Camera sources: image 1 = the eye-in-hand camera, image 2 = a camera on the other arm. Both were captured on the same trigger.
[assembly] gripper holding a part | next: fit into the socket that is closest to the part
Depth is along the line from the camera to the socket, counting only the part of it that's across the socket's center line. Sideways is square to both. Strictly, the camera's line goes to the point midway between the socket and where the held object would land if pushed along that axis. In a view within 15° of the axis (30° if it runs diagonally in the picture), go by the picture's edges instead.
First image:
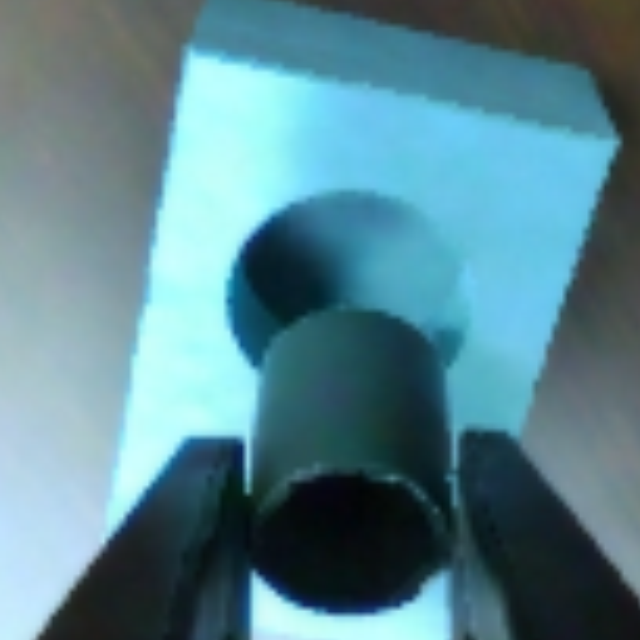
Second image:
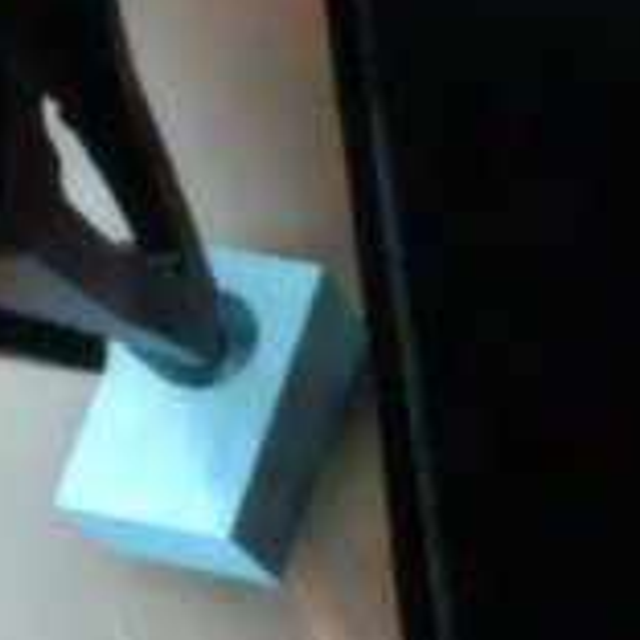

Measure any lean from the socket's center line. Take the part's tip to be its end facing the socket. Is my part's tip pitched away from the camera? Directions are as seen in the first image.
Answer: No.
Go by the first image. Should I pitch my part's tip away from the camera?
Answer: Yes.
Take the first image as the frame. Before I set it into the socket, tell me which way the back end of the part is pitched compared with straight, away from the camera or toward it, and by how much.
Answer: Away from the camera by 5.5°
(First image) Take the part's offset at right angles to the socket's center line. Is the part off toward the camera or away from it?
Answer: away
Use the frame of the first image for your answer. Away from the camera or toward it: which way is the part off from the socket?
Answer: away
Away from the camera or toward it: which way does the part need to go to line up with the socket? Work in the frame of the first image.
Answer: toward
